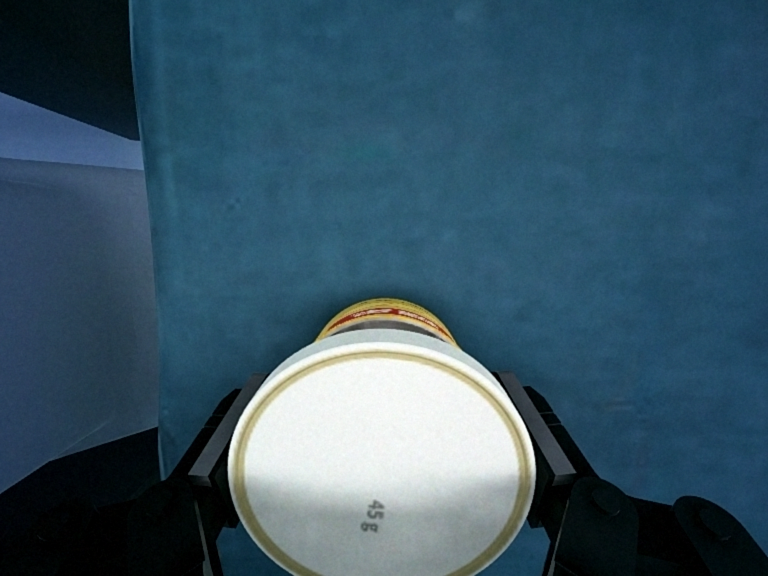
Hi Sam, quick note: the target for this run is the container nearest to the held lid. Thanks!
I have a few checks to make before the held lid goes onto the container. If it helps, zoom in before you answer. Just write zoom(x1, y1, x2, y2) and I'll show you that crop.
zoom(130, 106, 600, 576)
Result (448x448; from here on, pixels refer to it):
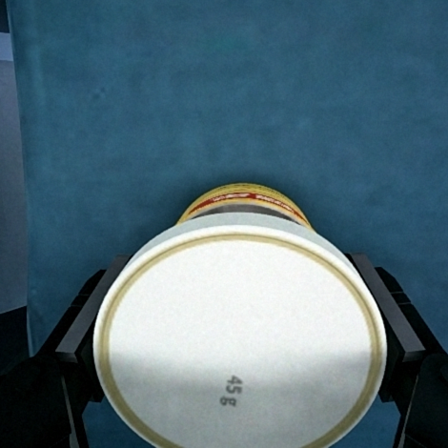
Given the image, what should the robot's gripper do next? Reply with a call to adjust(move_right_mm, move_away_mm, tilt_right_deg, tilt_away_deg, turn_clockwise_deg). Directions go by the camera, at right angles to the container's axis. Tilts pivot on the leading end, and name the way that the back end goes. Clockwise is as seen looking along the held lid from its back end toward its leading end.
adjust(0.3, 3.4, 0, -5, 0)
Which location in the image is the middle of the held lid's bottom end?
(239, 337)
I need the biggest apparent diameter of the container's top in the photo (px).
190
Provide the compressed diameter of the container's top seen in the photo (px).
175
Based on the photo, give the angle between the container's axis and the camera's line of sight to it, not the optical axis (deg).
29
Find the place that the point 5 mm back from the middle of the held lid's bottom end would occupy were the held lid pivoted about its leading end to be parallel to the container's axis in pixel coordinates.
(239, 349)
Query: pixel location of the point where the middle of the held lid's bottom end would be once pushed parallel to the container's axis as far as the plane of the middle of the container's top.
(241, 283)
